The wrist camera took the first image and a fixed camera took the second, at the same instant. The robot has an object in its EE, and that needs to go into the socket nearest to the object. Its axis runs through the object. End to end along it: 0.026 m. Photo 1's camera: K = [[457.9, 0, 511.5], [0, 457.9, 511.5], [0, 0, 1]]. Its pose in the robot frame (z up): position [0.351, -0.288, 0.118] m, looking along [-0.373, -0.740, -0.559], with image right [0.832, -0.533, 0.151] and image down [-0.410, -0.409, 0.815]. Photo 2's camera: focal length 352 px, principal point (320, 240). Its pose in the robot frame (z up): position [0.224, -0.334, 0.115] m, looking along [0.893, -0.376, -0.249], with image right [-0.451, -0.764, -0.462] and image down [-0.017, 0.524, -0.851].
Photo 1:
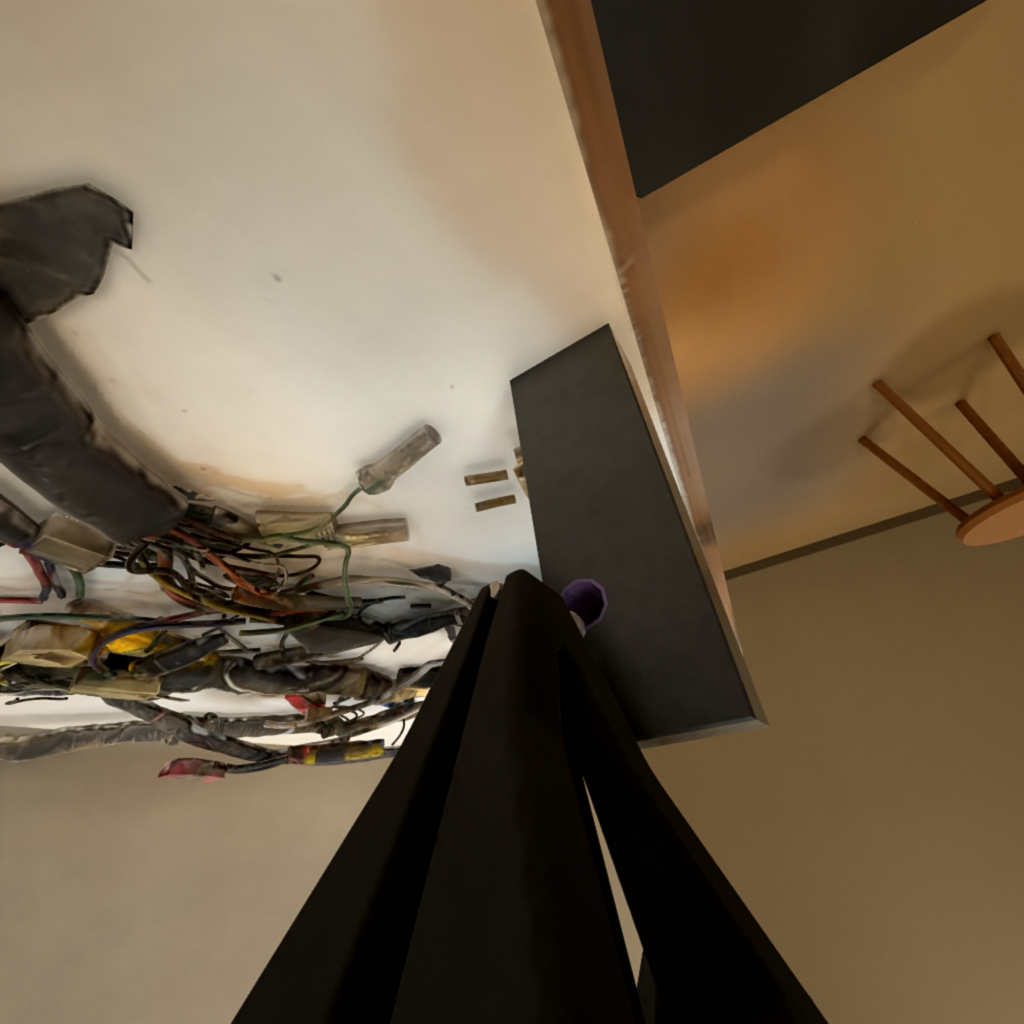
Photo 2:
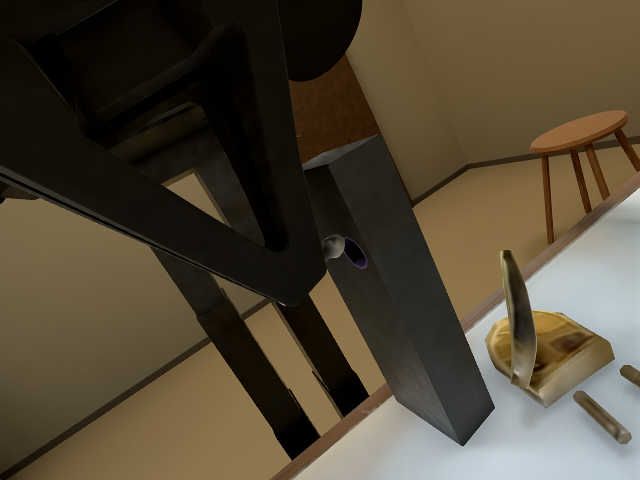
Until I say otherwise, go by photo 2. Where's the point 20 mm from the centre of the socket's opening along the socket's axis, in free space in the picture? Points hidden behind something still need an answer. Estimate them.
(303, 290)
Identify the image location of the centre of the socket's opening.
(353, 253)
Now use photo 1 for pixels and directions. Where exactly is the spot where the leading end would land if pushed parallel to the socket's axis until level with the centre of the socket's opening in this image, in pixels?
(583, 634)
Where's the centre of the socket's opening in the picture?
(581, 603)
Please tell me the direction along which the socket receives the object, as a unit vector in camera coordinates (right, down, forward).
[0.53, 0.41, 0.74]
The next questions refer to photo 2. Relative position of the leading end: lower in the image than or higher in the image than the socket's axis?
Higher
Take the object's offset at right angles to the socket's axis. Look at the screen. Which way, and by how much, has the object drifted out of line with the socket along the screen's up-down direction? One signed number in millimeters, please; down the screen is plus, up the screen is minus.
-6.0 mm
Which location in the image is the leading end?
(339, 239)
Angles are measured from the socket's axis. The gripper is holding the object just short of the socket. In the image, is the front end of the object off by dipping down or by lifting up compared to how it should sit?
up
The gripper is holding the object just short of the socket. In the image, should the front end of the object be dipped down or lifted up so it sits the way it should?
down
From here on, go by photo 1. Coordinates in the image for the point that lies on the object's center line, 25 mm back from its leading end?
(497, 592)
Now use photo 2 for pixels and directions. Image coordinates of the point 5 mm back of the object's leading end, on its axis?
(330, 249)
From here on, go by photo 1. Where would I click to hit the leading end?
(578, 631)
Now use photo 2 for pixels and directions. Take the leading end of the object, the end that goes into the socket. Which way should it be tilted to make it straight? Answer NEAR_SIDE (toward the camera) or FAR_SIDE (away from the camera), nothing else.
NEAR_SIDE
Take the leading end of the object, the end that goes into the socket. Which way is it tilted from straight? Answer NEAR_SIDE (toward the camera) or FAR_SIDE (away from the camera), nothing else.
FAR_SIDE
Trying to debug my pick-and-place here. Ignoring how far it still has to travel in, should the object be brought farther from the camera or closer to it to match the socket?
Farther
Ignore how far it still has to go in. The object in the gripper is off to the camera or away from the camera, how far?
To the camera, 3.5 mm.
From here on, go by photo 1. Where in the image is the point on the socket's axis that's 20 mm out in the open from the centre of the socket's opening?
(538, 577)
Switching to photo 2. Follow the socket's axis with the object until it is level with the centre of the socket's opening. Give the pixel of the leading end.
(346, 234)
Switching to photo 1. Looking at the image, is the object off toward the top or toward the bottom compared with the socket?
It's off toward the bottom of the image.
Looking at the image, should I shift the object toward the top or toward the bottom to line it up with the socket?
Shift it toward the top of the image.
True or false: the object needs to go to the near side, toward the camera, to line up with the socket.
False
